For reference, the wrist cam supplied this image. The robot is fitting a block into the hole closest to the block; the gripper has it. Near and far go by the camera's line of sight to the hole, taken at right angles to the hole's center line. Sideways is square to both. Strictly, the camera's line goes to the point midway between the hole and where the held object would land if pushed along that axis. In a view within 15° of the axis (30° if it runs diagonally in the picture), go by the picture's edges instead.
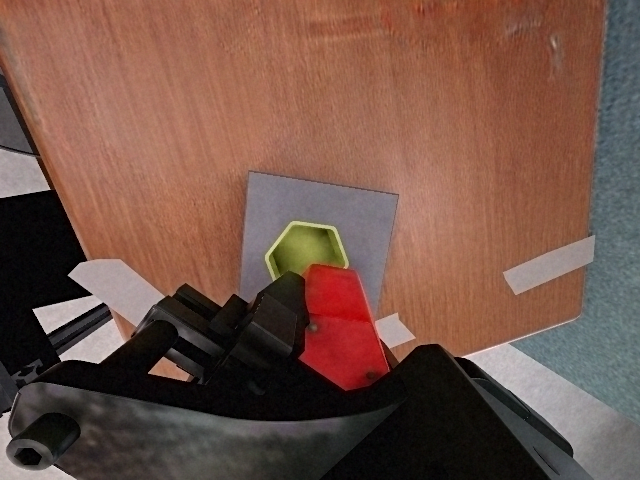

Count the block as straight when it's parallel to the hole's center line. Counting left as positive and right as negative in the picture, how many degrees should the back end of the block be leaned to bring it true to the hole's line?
-14.1°

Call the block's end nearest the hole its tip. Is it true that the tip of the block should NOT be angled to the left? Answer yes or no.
no

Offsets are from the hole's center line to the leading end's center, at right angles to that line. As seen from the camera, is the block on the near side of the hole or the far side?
far

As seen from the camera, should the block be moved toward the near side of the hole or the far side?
near
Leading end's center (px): (326, 300)
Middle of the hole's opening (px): (307, 261)
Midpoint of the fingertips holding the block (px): (322, 321)
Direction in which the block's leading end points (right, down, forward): [0.04, -0.28, 0.96]
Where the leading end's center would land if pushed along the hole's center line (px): (320, 287)
